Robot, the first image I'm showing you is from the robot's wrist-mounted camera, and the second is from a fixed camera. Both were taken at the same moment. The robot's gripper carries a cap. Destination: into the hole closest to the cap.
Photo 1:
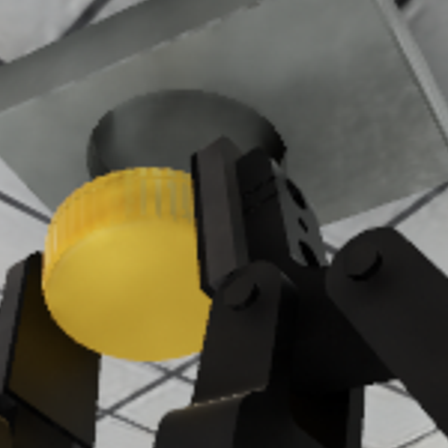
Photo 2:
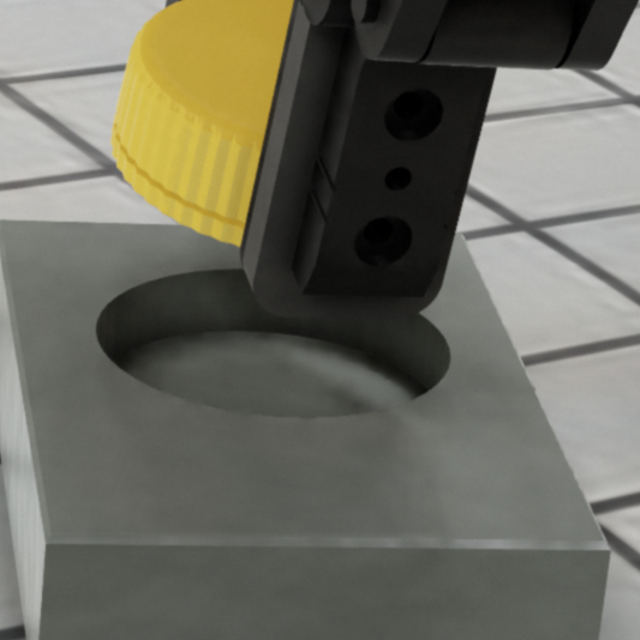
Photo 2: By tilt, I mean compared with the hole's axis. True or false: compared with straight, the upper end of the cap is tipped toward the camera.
True

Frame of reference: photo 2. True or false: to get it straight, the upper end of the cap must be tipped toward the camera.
False

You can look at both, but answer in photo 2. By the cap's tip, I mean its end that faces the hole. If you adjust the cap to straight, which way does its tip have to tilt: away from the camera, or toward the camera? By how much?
Toward the camera, 9 degrees

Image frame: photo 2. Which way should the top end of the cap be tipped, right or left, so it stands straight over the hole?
It should be tipped left.

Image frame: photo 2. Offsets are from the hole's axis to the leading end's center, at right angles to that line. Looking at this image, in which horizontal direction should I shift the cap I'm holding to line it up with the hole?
To the right.

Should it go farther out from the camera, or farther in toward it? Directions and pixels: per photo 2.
Farther in toward the camera, 7 mm.

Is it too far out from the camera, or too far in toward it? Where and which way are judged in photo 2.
Too far out from the camera, 7 mm.

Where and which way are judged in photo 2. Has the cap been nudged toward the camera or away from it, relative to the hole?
Away from it
